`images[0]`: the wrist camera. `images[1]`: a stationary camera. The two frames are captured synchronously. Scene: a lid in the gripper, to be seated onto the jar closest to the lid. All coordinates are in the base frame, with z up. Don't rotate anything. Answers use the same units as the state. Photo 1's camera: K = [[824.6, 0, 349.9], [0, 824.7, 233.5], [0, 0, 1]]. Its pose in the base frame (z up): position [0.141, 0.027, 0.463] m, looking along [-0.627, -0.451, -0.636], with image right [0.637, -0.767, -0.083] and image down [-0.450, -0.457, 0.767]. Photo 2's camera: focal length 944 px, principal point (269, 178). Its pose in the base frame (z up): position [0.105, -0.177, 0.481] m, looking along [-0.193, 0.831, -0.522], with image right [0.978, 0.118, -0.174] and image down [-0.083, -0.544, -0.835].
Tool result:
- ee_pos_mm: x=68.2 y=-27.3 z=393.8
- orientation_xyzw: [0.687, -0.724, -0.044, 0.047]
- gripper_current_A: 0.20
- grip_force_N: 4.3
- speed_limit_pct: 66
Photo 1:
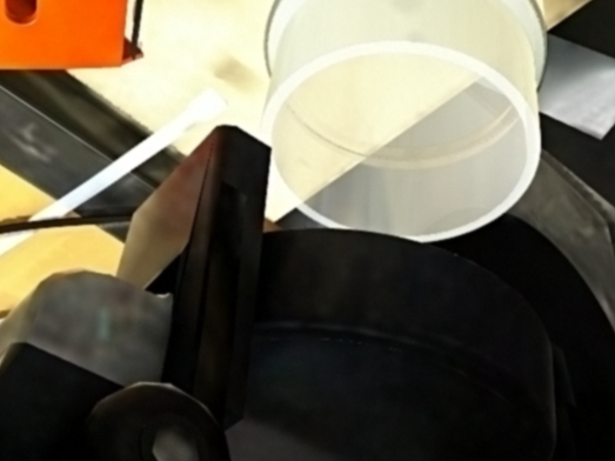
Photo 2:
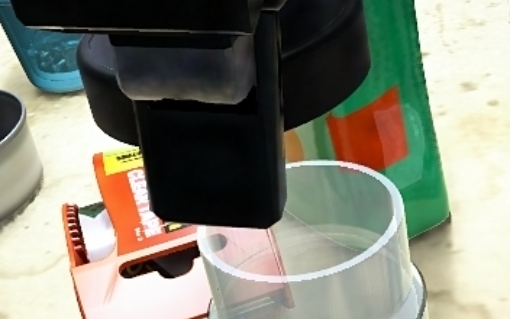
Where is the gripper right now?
x=68.2 y=-27.3 z=393.8

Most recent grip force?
4.3 N

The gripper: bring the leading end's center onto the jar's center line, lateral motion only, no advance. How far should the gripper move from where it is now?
x=7.5 y=0.1 z=0.0
